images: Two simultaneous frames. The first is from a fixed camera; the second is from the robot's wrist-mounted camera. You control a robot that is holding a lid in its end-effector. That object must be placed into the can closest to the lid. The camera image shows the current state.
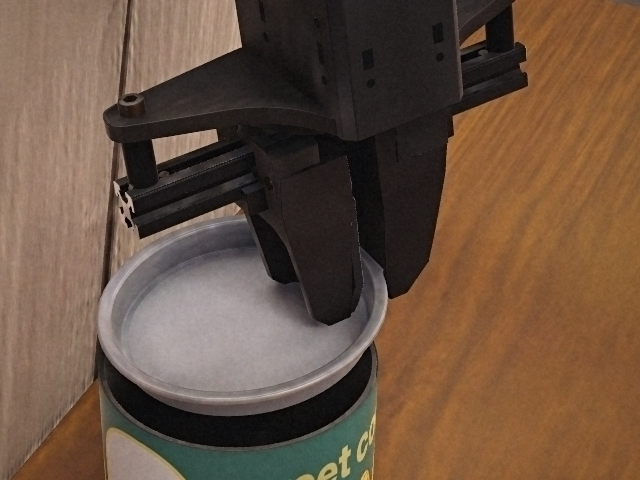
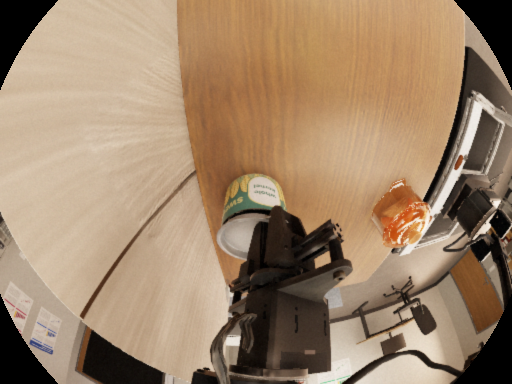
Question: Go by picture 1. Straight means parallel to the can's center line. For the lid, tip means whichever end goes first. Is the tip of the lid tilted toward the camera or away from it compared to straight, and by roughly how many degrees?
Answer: Away from the camera, 1.9°

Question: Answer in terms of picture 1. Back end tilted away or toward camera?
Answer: toward

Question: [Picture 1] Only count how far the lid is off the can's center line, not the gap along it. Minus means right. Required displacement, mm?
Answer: 1.7 mm

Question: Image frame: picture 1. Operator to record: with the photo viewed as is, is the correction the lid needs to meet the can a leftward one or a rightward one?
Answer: Leftward

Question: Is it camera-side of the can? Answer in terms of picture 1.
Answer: No.

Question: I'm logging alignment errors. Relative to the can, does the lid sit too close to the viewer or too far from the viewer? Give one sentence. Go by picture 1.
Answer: It sits too far from the viewer.

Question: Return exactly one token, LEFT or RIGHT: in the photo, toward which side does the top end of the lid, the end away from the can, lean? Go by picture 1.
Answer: LEFT
